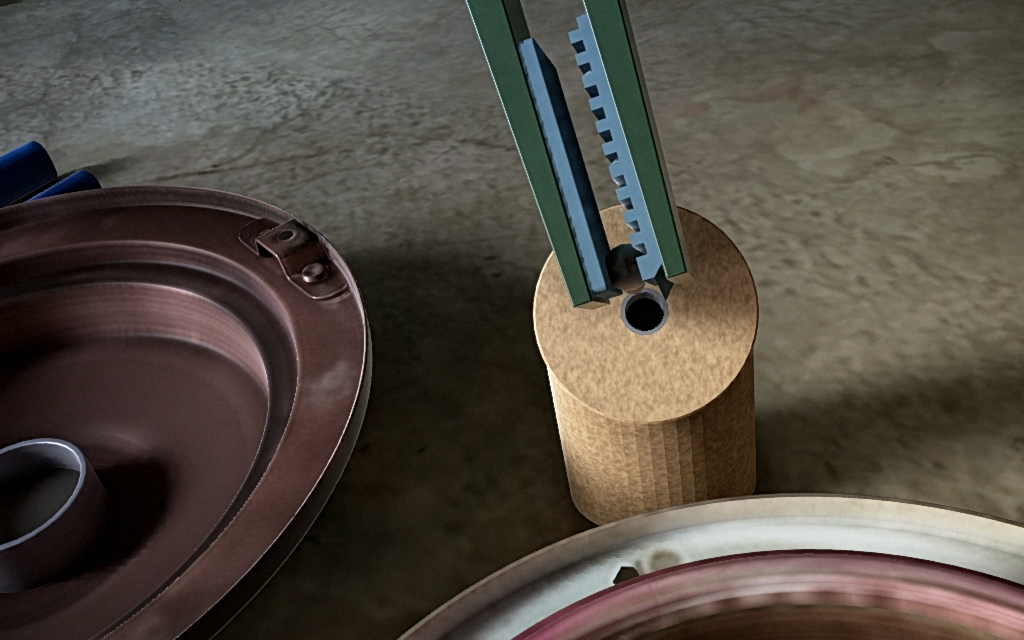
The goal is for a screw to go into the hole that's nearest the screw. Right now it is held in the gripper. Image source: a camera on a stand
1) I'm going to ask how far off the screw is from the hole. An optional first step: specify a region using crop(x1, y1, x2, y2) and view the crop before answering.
crop(540, 200, 680, 340)
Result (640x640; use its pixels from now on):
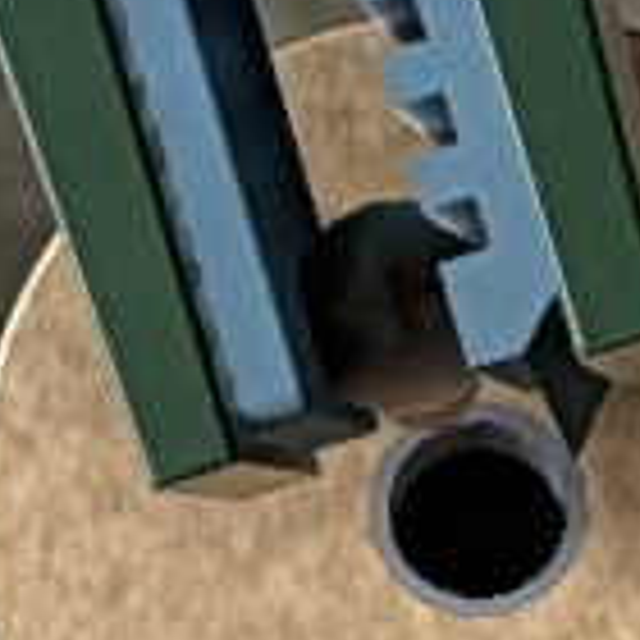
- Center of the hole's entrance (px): (477, 509)
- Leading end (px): (425, 379)
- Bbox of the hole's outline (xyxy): [388, 421, 567, 597]
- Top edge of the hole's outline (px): (476, 419)
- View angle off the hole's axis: 6.3°
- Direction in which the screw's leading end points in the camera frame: [0.18, 0.17, 0.97]
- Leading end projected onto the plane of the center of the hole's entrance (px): (430, 409)
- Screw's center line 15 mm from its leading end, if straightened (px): (418, 326)
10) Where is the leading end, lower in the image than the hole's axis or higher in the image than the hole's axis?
Higher
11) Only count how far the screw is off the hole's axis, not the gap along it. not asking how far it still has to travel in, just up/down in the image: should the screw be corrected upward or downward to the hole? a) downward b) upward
a
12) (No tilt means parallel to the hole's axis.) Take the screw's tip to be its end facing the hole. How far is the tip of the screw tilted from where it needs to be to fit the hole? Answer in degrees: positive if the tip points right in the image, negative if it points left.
+3.1°
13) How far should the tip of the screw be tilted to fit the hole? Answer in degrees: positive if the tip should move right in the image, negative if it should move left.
-3.1°
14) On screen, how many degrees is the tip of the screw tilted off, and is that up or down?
3.9°, down
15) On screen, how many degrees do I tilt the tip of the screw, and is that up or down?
3.9°, up
